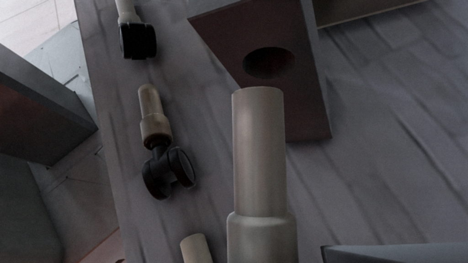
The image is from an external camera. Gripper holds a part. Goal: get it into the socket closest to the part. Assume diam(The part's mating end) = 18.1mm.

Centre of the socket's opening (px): x=268, y=64
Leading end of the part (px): x=257, y=93
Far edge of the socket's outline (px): x=268, y=79
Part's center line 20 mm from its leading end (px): x=259, y=157
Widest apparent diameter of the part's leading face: 51 px
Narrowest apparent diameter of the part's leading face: 13 px
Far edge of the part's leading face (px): x=257, y=98
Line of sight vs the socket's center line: 55 degrees
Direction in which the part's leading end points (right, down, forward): [-0.02, -0.99, 0.10]
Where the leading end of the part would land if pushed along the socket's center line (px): x=256, y=44
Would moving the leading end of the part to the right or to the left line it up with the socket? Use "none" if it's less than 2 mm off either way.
Right
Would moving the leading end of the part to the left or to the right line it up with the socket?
Right
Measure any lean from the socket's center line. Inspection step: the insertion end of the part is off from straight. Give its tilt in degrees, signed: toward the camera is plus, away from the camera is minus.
15°
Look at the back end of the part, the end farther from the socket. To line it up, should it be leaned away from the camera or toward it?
Toward it
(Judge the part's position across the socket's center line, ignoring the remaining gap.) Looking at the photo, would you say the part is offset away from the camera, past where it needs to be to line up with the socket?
No
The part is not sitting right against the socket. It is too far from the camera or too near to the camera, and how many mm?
Too near to the camera, by 11.6 mm.
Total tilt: 15 degrees
